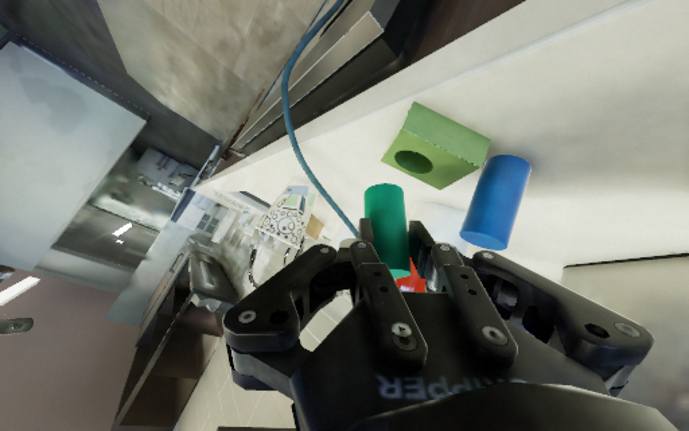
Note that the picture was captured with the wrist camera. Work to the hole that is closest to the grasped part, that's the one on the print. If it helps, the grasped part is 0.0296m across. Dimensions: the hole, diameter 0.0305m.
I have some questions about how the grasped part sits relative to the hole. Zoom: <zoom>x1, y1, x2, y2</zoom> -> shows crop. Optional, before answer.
<zoom>290, 120, 460, 290</zoom>
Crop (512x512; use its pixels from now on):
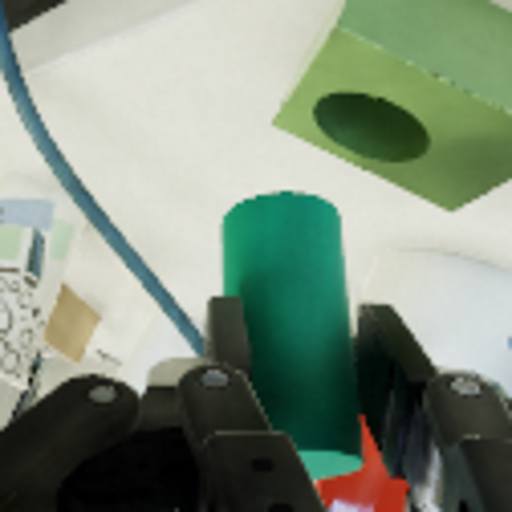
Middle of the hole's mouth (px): [369, 128]
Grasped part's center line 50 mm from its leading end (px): [291, 418]
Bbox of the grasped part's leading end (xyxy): [220, 189, 340, 250]
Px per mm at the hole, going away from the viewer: 2.0
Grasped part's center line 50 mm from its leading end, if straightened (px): [197, 405]
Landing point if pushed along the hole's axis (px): [328, 115]
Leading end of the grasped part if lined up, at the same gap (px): [322, 237]
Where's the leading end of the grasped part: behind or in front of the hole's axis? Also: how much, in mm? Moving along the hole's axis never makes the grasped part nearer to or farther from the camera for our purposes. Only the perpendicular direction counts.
Behind, 1.5 mm
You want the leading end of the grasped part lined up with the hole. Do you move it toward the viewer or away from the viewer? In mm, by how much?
Toward, 1.5 mm
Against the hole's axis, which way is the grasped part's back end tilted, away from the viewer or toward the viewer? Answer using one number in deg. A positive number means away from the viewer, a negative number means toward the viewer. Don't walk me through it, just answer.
-12
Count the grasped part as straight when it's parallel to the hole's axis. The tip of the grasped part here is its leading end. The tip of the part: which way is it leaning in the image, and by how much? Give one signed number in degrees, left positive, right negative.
24°
